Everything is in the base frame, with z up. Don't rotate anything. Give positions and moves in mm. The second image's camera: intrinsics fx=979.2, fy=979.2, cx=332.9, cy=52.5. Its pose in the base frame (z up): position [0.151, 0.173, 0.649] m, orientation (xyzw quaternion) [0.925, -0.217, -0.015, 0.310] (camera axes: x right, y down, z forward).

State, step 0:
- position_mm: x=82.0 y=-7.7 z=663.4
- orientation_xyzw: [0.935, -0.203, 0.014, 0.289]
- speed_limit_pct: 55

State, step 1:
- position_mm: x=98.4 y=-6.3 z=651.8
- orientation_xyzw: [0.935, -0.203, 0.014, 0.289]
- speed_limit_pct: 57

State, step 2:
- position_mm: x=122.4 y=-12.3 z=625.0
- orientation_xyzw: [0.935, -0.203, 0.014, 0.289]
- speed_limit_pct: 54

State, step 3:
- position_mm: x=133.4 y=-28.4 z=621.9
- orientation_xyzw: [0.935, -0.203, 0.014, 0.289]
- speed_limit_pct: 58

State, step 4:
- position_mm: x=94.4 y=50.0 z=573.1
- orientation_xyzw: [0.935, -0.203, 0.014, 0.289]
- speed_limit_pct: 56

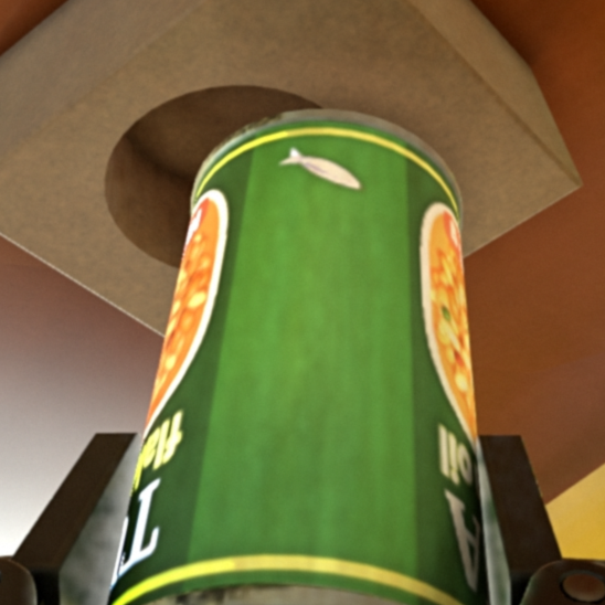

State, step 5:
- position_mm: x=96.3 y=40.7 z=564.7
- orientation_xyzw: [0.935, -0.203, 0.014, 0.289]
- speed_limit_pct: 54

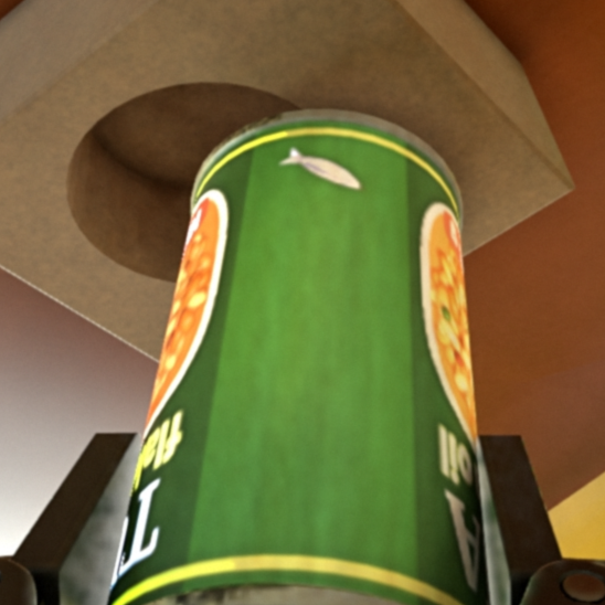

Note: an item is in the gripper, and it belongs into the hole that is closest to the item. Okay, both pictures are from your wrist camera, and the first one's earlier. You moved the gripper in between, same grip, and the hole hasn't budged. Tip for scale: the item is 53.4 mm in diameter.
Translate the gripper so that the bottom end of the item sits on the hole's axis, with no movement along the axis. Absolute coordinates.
x=76.4 y=53.5 z=564.7
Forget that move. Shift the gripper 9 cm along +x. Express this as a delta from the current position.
x=90.0 y=0.0 z=0.0
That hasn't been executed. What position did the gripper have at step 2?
x=122.4 y=-12.3 z=625.0
